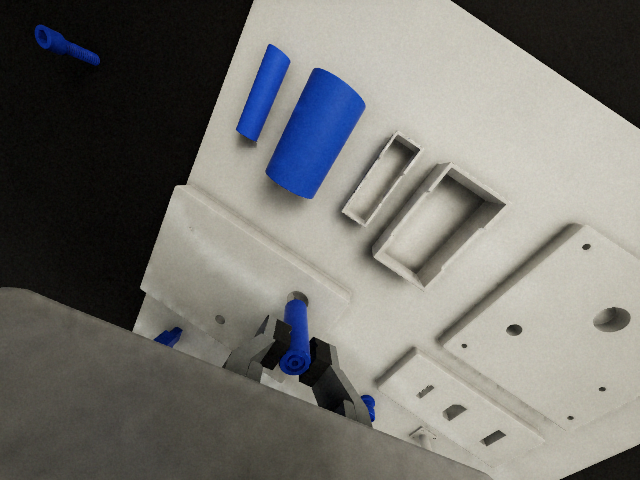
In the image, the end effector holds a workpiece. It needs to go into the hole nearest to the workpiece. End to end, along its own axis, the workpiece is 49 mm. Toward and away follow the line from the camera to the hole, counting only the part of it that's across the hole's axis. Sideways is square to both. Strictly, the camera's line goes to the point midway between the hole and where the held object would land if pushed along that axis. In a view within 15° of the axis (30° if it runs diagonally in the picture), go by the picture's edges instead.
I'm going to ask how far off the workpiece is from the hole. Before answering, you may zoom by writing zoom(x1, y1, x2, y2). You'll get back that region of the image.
zoom(230, 260, 350, 380)
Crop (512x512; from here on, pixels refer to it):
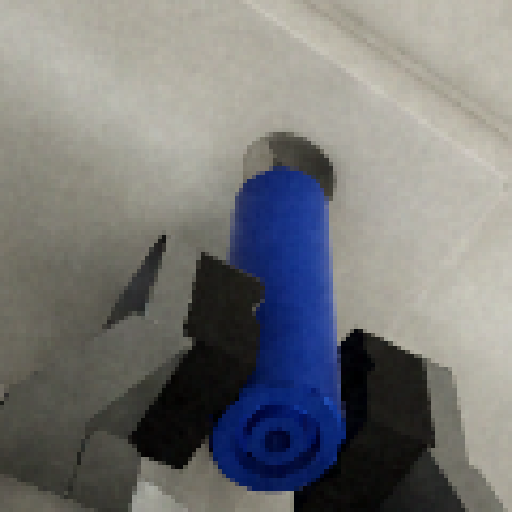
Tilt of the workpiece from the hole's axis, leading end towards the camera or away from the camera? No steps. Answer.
Away
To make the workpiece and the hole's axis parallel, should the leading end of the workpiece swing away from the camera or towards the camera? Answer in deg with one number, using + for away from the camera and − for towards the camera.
-9
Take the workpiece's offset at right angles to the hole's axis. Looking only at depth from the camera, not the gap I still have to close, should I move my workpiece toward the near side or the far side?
Toward the near side.
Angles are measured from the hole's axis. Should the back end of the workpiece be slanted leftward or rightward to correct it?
It should be slanted leftward.
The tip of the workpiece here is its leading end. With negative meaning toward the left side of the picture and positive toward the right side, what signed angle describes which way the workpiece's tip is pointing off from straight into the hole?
-14°
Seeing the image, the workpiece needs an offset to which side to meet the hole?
The left
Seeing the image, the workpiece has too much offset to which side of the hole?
The right
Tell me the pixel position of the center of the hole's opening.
(287, 176)
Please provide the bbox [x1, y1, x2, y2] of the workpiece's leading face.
[232, 166, 327, 250]
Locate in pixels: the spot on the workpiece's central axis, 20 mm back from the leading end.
(279, 283)
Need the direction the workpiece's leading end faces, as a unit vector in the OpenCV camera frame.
[-0.10, -0.25, 0.96]
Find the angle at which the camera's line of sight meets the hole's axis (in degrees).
36
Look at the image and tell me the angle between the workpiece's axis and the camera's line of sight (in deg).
32
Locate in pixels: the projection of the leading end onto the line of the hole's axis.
(279, 191)
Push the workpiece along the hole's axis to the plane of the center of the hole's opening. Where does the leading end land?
(288, 192)
